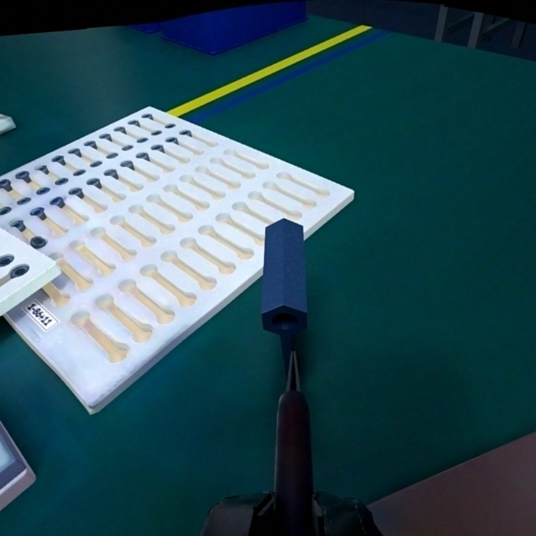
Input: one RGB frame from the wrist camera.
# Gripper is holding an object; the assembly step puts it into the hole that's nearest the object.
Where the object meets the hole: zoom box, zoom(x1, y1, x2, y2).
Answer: zoom(200, 260, 370, 430)
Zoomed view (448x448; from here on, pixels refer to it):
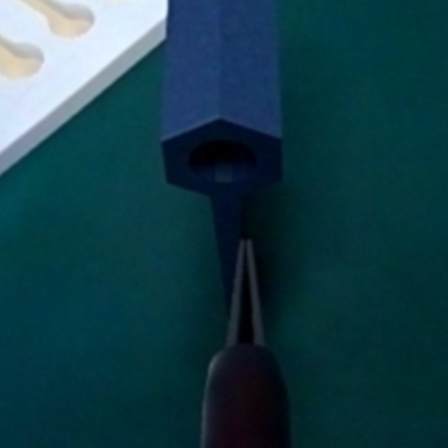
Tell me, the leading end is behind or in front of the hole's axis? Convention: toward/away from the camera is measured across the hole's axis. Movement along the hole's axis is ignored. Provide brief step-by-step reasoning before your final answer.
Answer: Leading end at x=246, y=242, hole at x=222, y=161
Gap along the axis ≈ 13.2 mm
Pushed straight in, it lands at x=244, y=158
Its miss has a component of 2.9 px toward the viewer
Scale that way ≈ 4.62 px/mm
Offset = 2.9 / 4.62 = 0.6 mm
Answer: in front
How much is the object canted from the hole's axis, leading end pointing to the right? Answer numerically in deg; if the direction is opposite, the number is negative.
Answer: 1
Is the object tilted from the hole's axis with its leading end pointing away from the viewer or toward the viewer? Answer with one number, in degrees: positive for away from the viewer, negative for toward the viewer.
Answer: 20
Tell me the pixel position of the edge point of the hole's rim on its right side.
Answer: x=257, y=161
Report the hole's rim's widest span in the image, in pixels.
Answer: 69 px
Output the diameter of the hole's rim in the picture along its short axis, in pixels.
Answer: 42 px
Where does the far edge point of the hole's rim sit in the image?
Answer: x=222, y=182
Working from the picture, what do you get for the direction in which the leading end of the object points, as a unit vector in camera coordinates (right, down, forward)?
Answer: [0.05, -0.43, 0.90]
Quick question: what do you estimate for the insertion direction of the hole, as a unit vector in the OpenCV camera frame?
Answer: [0.03, -0.71, 0.71]
